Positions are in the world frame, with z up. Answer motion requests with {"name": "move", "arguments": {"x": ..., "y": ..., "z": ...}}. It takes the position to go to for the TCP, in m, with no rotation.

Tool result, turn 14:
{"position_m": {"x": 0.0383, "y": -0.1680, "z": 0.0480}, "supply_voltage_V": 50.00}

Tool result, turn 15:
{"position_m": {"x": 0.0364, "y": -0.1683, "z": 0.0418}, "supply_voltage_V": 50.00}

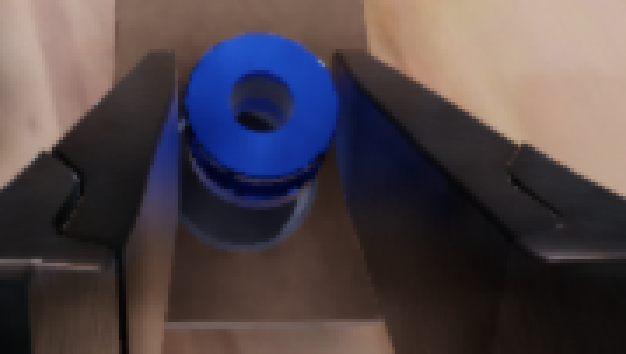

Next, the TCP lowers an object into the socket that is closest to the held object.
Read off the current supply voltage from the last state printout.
50.00 V
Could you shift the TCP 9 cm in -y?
{"name": "move", "arguments": {"x": 0.0364, "y": -0.2583, "z": 0.0418}}
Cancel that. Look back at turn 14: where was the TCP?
{"x": 0.0383, "y": -0.1680, "z": 0.0480}
